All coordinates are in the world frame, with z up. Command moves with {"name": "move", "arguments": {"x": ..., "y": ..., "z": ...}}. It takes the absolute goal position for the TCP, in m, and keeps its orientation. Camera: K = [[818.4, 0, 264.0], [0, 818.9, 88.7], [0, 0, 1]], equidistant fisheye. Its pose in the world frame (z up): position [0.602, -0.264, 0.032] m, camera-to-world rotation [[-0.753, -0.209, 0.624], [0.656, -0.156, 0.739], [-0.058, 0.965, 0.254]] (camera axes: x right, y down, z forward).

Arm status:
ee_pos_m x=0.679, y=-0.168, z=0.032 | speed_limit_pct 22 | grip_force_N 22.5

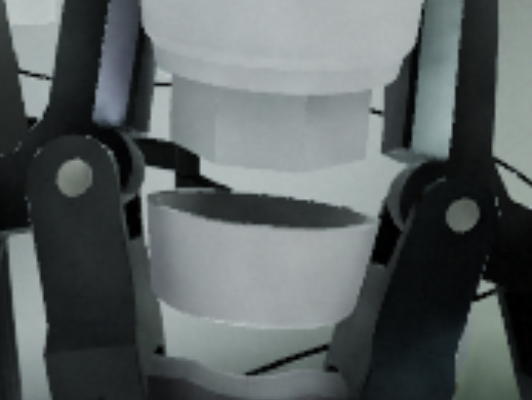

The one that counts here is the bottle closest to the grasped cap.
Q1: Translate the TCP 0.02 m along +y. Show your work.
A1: Now at x=0.679, y=-0.168, z=0.032
Move by x=0.000, y=0.020, z=0.000
x: 0.679 + 0.000 = 0.679
y: -0.168 + 0.020 = -0.148
z: 0.032 + 0.000 = 0.032
Final answer: {"name": "move", "arguments": {"x": 0.679, "y": -0.148, "z": 0.032}}
